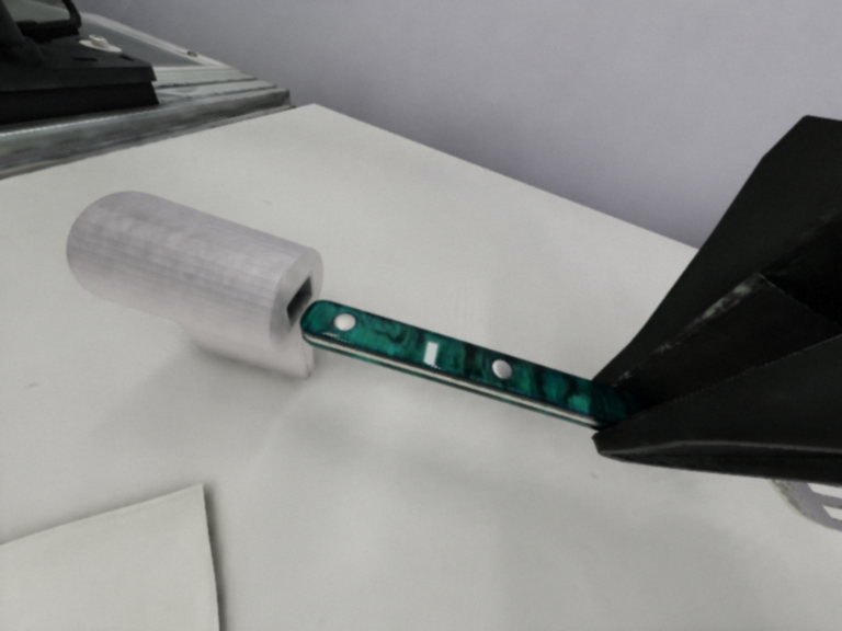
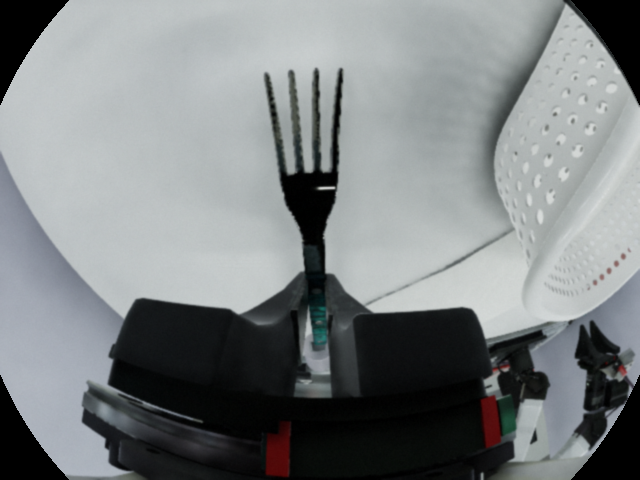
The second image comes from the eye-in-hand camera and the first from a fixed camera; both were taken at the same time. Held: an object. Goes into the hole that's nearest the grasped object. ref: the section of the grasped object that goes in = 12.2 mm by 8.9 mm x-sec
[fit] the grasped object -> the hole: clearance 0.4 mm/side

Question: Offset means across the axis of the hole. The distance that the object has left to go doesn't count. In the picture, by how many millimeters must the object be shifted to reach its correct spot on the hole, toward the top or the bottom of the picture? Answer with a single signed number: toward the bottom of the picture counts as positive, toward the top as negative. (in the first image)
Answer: -4.4 mm

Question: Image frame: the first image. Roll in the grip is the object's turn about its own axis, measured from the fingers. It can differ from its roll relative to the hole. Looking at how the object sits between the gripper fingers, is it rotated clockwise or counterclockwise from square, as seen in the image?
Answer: Counterclockwise

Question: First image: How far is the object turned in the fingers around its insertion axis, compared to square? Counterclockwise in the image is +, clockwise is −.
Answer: 5°

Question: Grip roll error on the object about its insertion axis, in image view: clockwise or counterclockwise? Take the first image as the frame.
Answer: counterclockwise

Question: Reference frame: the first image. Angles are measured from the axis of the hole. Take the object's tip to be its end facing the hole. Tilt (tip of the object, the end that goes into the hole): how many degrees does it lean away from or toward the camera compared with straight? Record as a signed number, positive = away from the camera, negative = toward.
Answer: 2°

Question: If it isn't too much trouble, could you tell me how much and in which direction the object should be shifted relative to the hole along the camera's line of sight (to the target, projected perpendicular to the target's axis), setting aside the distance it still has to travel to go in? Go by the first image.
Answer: 1.7 mm toward the camera
